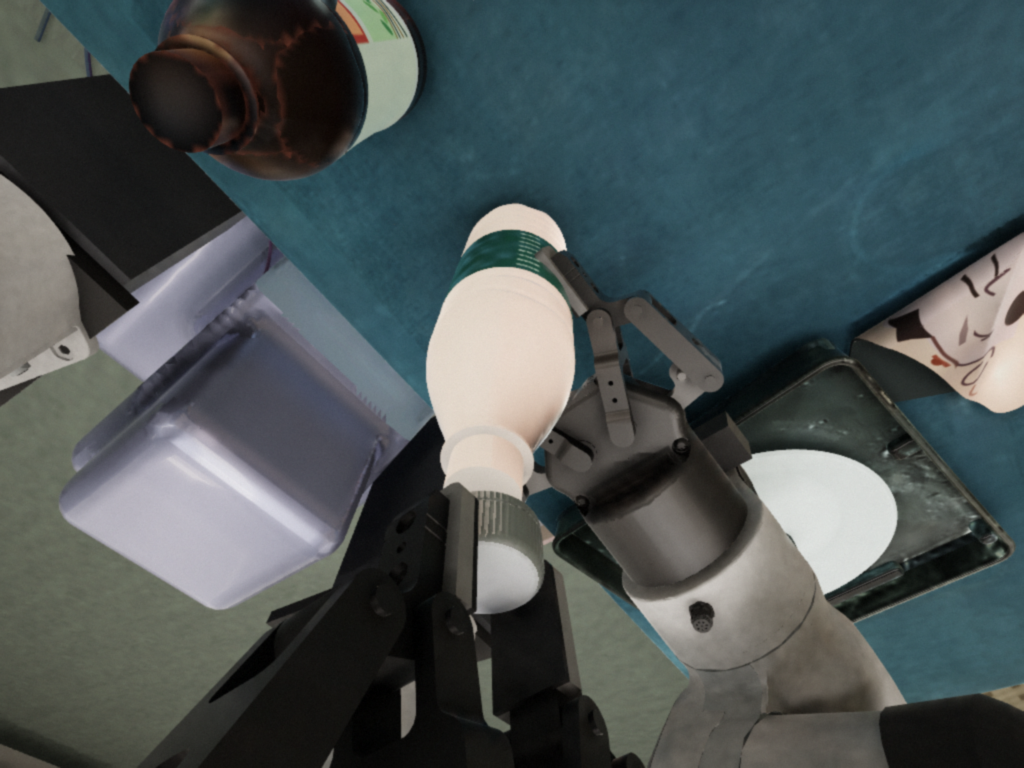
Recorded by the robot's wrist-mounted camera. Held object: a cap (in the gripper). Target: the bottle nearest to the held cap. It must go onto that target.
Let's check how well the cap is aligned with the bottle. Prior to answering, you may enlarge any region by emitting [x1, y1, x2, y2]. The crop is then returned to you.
[370, 410, 580, 620]
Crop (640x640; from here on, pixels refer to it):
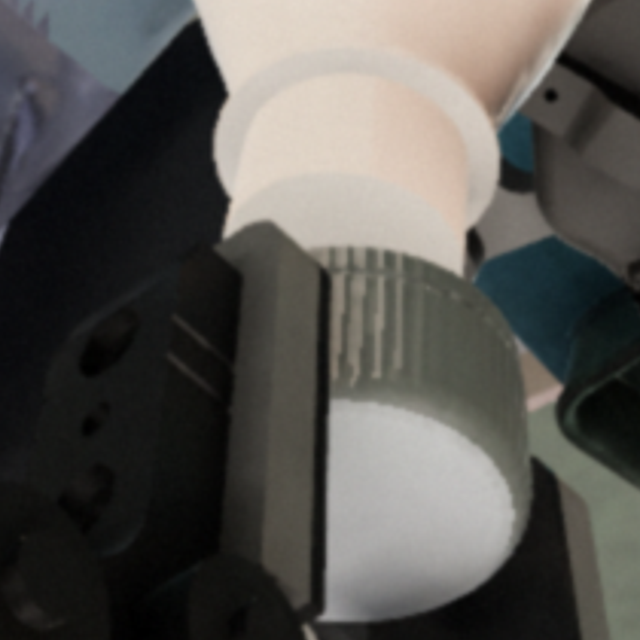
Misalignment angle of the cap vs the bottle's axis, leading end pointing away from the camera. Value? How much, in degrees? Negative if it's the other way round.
1
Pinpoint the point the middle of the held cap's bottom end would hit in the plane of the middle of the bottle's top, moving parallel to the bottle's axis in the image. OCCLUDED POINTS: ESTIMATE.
(367, 254)
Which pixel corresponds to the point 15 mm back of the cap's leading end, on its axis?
(343, 497)
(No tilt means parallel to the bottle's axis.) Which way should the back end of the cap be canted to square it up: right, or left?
It should be canted left.
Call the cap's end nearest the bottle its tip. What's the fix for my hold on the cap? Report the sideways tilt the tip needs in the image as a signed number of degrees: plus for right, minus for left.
3°
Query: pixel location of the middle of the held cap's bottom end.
(352, 366)
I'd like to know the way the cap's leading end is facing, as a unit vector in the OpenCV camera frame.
[0.01, -0.54, 0.84]
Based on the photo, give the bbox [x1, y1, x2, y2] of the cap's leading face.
[183, 242, 521, 477]
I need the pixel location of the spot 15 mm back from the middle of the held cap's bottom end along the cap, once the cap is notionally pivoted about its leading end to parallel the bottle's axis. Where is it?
(334, 498)
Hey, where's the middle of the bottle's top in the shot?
(342, 263)
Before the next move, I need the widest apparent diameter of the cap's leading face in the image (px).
338 px
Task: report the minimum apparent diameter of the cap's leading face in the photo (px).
234 px
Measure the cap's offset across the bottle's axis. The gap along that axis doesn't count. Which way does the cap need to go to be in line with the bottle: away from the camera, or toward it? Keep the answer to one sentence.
It needs to go away from the camera.
